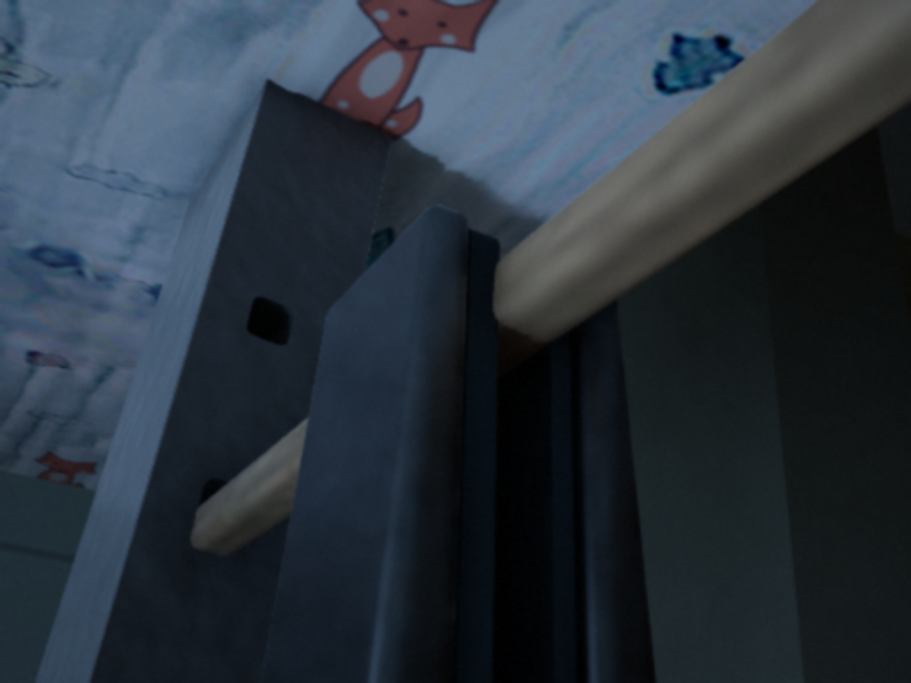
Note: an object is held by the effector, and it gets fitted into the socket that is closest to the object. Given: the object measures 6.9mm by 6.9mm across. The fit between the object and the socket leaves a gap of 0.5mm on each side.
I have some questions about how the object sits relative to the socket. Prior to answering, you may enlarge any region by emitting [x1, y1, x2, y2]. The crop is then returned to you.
[70, 440, 310, 680]
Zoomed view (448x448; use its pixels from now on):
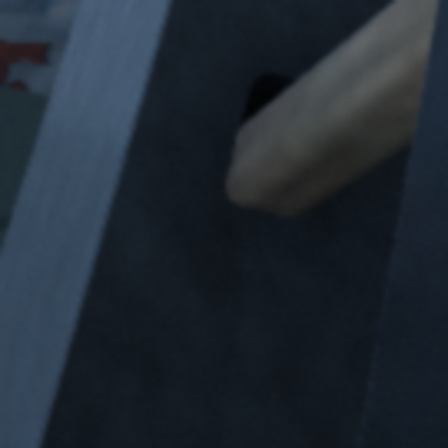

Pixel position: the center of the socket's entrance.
(288, 124)

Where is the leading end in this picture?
(265, 175)

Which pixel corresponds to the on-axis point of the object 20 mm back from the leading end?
(351, 111)

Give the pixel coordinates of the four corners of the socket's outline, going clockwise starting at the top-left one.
(256, 67), (341, 94), (321, 180), (232, 154)

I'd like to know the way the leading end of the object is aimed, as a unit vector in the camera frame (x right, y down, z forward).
[-0.50, 0.38, 0.78]

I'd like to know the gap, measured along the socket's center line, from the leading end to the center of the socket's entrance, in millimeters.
7.3 mm

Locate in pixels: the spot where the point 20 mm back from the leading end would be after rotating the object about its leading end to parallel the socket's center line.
(353, 112)

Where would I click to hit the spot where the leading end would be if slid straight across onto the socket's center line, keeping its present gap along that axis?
(317, 102)

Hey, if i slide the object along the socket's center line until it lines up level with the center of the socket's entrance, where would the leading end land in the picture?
(237, 195)

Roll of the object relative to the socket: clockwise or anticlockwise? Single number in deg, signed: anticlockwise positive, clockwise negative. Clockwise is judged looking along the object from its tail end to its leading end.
2

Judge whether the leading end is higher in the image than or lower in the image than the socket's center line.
Lower

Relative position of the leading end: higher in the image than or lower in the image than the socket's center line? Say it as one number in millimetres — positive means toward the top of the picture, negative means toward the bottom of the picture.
-6.7
